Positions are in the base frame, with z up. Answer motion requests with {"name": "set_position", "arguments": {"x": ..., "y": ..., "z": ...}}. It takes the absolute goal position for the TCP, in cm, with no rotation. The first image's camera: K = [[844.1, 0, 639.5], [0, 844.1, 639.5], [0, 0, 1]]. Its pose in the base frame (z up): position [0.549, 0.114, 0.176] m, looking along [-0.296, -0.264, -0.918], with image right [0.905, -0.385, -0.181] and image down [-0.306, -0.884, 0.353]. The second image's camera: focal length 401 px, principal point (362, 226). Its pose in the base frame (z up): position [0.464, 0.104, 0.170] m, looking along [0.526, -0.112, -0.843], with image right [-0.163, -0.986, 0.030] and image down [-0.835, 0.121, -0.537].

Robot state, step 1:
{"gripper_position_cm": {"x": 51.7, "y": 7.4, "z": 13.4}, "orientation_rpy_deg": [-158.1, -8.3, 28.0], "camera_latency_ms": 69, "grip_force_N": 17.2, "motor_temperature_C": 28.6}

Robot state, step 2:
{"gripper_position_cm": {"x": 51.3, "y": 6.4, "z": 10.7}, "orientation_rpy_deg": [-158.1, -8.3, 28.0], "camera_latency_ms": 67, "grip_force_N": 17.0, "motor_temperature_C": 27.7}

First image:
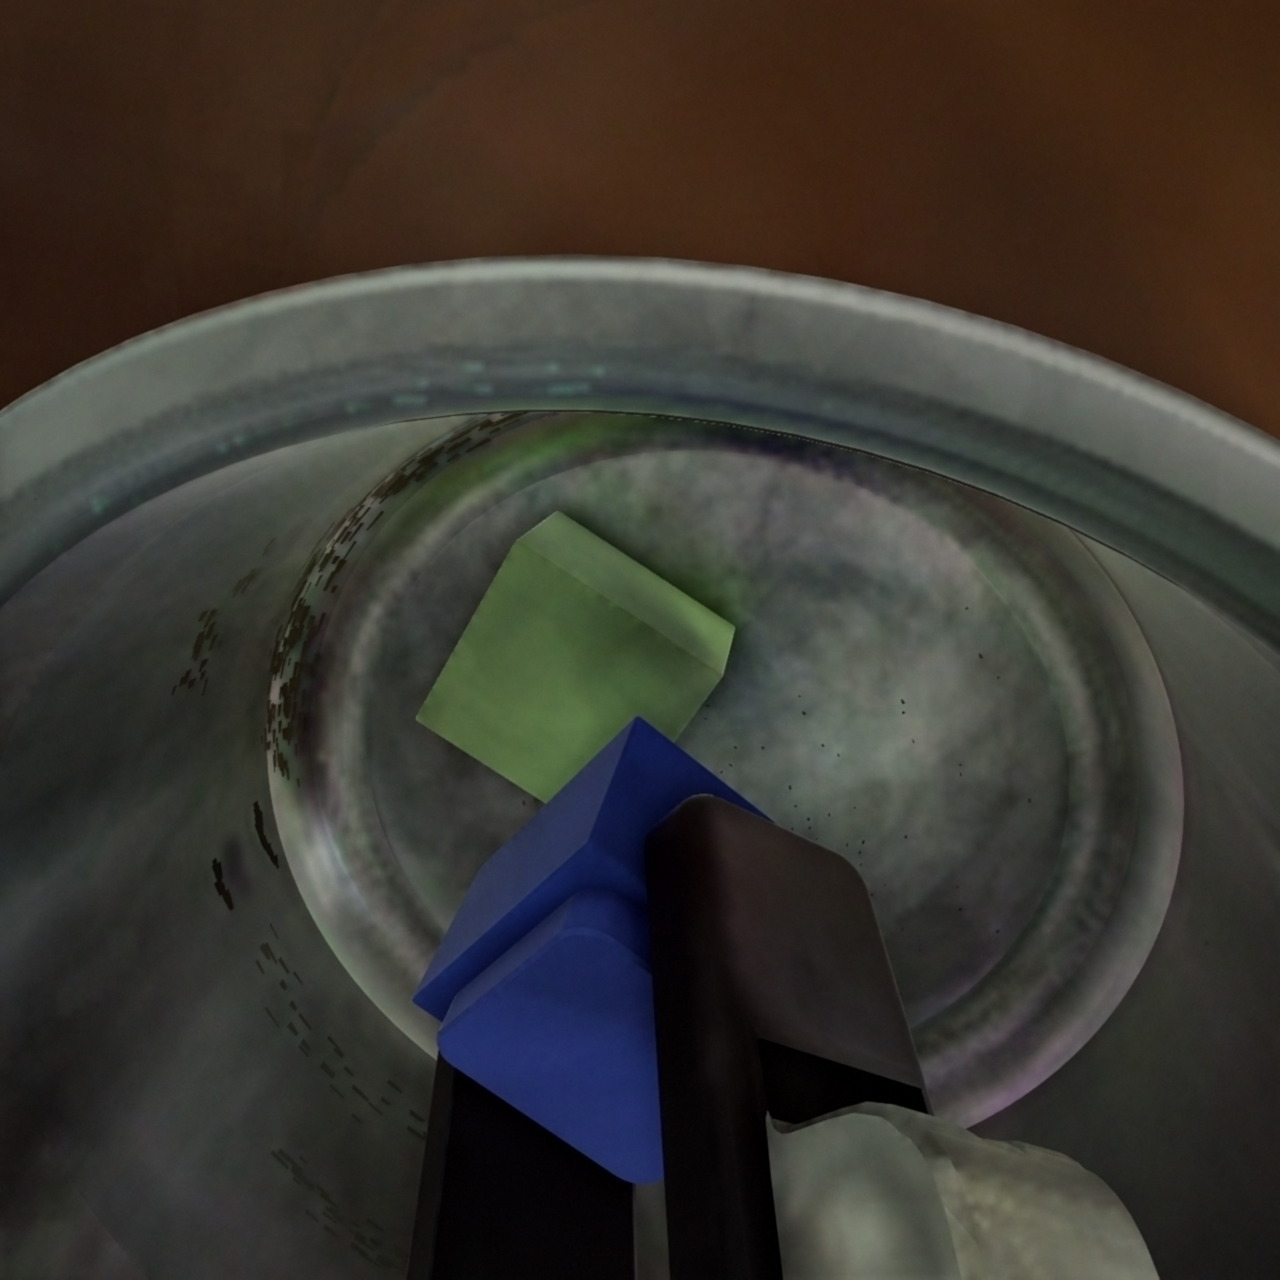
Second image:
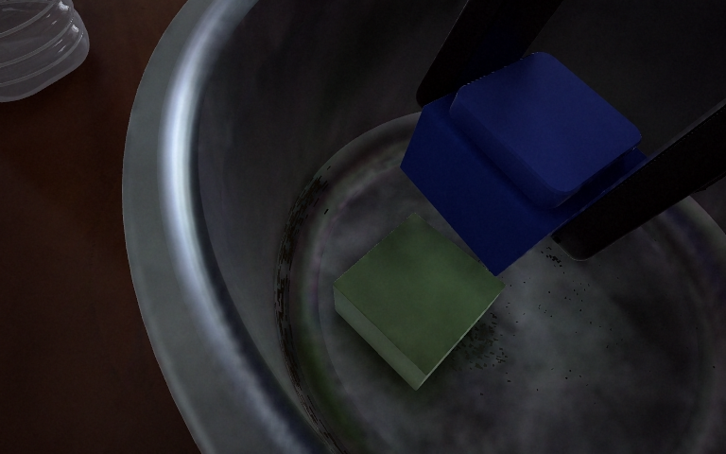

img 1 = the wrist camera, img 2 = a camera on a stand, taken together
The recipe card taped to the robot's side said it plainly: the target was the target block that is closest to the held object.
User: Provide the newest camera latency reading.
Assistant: 67 ms
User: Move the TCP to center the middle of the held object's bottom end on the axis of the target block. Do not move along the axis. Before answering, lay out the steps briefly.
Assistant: Now at {"x": 51.3, "y": 6.4, "z": 10.7}
Move by {"x": -1.2, "y": 1.7, "z": 0.0}
x: 51.3 - 1.2 = 50.1
y: 6.4 + 1.7 = 8.1
z: 10.7 + 0.0 = 10.7
So: {"name": "set_position", "arguments": {"x": 50.1, "y": 8.1, "z": 10.7}}
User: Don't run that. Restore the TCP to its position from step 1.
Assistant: {"name": "set_position", "arguments": {"x": 51.7, "y": 7.4, "z": 13.4}}
